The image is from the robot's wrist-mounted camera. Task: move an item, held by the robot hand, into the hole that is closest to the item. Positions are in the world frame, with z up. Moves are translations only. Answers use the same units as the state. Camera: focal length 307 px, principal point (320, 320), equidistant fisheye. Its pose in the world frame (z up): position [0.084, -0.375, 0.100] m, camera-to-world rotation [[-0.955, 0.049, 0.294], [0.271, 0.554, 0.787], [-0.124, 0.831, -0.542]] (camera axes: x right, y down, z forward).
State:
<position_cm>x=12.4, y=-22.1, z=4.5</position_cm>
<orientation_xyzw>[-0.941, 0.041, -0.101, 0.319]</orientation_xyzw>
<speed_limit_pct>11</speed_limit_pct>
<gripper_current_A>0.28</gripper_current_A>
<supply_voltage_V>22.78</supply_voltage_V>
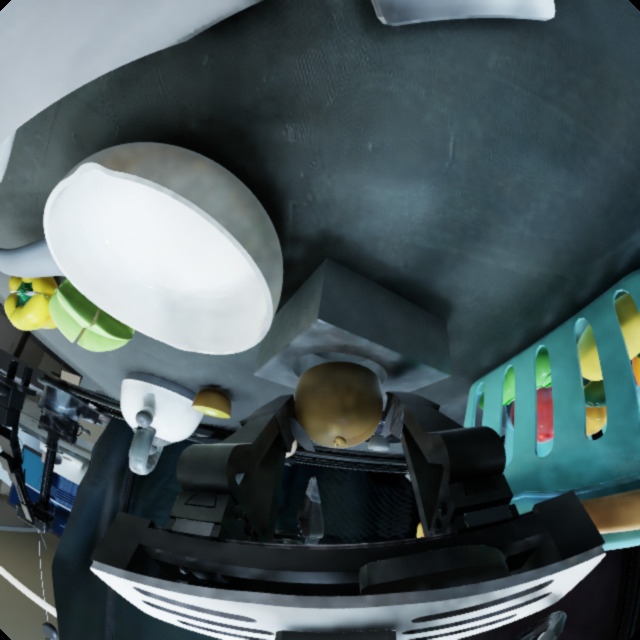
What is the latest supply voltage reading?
22.78 V
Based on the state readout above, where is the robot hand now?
x=12.4, y=-22.1, z=4.5
